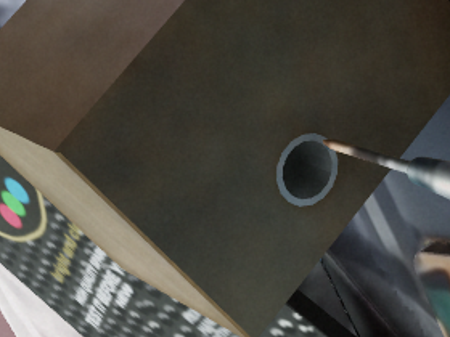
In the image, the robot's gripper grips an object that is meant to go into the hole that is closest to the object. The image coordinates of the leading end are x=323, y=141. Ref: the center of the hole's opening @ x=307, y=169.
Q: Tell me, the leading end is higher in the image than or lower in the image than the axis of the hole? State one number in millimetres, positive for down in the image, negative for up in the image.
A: -5.1
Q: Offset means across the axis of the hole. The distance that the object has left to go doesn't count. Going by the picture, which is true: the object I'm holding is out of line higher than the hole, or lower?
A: higher
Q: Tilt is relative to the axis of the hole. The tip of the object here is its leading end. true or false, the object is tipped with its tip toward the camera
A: false
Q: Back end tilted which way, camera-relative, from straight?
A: Toward the camera.
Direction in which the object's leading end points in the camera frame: [-0.52, -0.15, 0.84]
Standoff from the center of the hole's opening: 2.0 mm
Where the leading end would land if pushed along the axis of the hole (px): x=316, y=138
